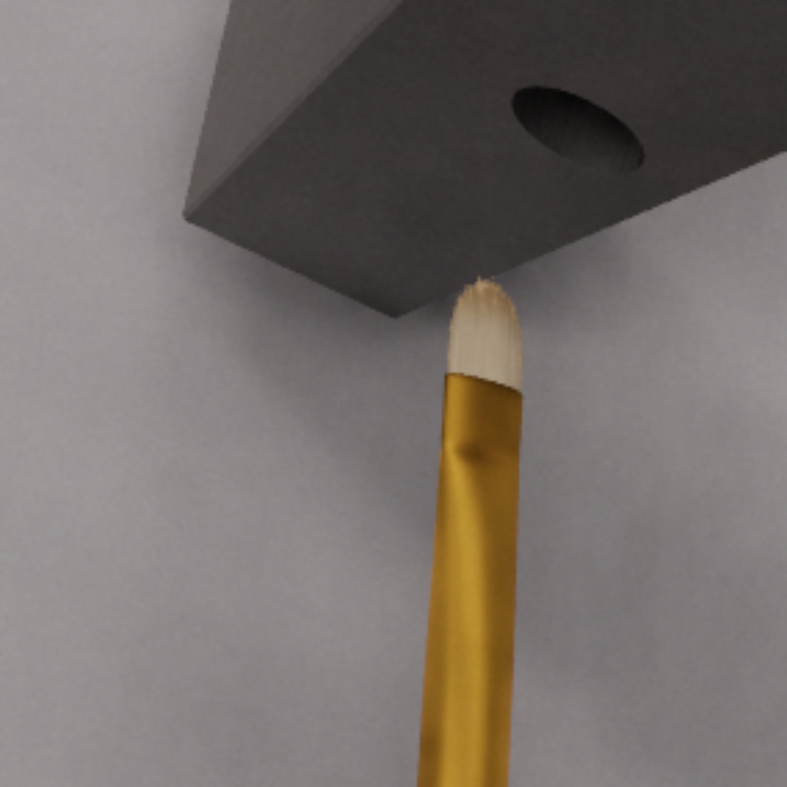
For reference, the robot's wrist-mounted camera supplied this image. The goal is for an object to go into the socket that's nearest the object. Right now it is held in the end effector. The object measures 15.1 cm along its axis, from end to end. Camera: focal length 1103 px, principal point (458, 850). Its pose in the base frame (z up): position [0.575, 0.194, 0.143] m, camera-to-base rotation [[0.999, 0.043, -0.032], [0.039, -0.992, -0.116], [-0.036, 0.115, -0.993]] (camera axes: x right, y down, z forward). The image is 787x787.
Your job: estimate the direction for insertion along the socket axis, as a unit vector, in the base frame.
[0.22, 0.97, 0.00]
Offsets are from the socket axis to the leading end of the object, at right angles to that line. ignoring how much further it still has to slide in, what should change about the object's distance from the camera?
make it closer
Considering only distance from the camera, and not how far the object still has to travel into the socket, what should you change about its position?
Move it closer to the camera
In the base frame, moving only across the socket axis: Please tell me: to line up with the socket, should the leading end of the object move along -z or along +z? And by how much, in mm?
+z, 1.9 mm
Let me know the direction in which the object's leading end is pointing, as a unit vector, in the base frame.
[0.01, 1.00, -0.07]
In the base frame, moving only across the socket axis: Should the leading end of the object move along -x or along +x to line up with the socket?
+x
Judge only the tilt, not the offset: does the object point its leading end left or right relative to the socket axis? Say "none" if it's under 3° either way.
left
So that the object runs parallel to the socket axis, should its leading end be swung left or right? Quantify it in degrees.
right, 11.8°
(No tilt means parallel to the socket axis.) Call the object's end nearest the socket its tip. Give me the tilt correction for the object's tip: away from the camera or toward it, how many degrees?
Toward the camera, 5.0°
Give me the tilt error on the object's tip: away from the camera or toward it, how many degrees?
Away from the camera, 5.0°
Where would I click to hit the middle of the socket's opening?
(579, 132)
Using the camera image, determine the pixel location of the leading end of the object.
(491, 278)
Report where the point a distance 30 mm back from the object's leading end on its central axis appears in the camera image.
(470, 661)
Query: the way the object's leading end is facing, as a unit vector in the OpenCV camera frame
[0.05, -1.00, -0.05]
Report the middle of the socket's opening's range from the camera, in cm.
10.0 cm
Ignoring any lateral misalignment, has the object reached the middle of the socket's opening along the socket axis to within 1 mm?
no
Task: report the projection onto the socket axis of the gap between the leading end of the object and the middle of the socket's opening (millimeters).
11.2 mm
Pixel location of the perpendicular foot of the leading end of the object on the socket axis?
(539, 282)
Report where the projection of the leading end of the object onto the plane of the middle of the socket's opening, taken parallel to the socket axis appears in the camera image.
(529, 131)
